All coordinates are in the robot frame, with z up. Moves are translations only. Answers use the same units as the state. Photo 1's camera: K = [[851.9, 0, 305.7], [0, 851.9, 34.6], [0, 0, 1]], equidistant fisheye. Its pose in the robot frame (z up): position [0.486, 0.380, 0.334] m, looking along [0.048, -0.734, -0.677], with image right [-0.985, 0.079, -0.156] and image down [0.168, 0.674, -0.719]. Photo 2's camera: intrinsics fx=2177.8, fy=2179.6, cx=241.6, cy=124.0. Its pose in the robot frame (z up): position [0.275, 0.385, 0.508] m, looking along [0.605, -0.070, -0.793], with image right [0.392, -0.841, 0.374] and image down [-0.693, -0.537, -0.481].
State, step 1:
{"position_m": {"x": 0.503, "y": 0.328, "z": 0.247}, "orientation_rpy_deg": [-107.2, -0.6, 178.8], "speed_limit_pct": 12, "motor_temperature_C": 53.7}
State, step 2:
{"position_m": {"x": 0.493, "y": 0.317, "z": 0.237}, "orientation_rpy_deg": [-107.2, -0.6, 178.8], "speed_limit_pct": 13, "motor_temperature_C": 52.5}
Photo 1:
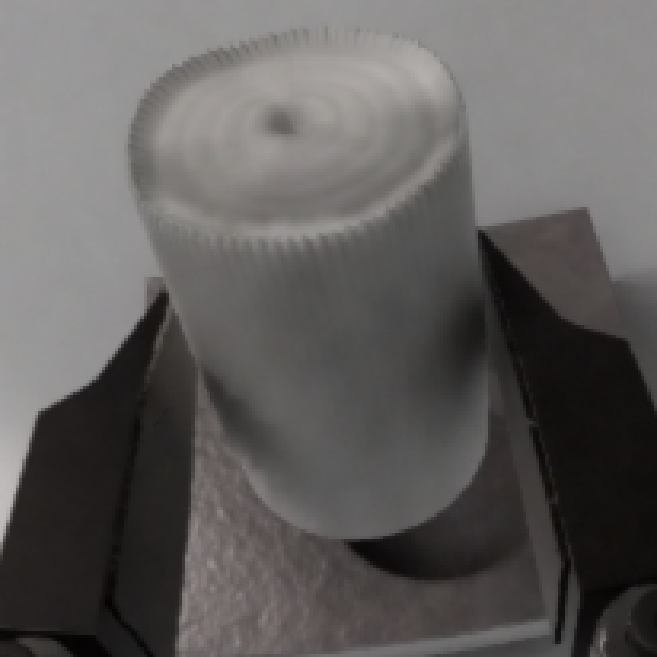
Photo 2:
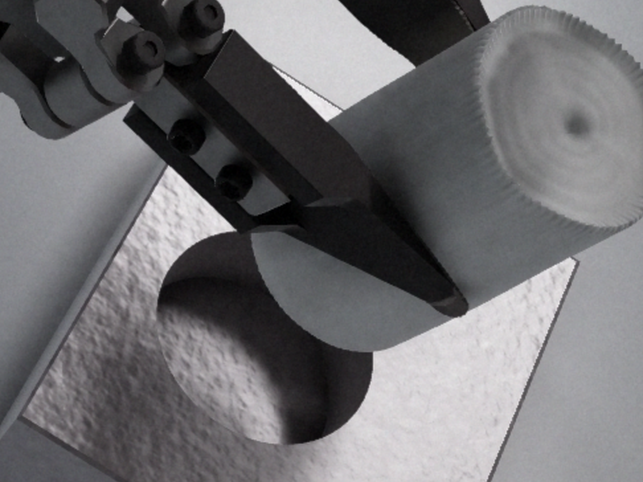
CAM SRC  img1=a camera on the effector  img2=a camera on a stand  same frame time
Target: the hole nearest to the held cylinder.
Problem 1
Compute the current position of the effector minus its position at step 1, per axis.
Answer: {"x": -0.010, "y": -0.011, "z": -0.010}
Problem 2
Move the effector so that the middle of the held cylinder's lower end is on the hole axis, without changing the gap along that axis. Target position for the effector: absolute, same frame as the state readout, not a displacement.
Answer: {"x": 0.483, "y": 0.318, "z": 0.237}
